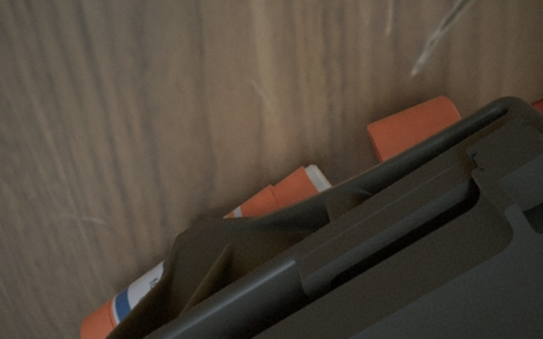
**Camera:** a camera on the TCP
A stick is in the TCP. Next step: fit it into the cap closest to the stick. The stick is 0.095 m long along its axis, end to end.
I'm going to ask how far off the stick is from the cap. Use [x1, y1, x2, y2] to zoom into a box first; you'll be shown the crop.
[280, 100, 460, 280]
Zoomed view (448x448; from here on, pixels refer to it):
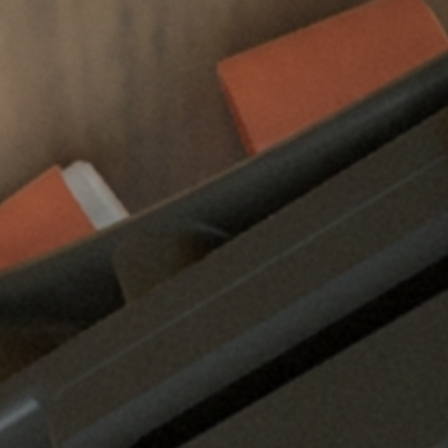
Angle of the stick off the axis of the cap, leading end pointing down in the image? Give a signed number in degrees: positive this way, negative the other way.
-14.0
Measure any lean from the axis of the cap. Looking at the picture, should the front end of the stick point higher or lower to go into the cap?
lower
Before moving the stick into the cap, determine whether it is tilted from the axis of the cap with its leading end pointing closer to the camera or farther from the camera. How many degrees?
0.7° farther
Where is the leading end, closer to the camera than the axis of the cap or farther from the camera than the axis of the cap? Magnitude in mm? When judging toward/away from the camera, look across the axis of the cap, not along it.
Hard to tell from this view: somewhere between 23.0 mm closer and 3.0 mm farther. A closer look or another angle would help.
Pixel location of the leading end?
(130, 221)
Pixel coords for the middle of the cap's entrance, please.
(253, 156)
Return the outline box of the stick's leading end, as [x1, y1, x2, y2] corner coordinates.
[83, 156, 177, 287]
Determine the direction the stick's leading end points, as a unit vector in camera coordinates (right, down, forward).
[0.81, -0.58, -0.11]
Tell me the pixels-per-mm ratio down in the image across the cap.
7.7
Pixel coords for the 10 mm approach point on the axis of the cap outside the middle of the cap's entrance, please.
(180, 184)
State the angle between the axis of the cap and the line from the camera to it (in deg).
87.6
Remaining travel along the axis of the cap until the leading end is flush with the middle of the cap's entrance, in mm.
17.8 mm
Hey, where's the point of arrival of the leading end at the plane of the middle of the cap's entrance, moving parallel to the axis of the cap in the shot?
(259, 170)
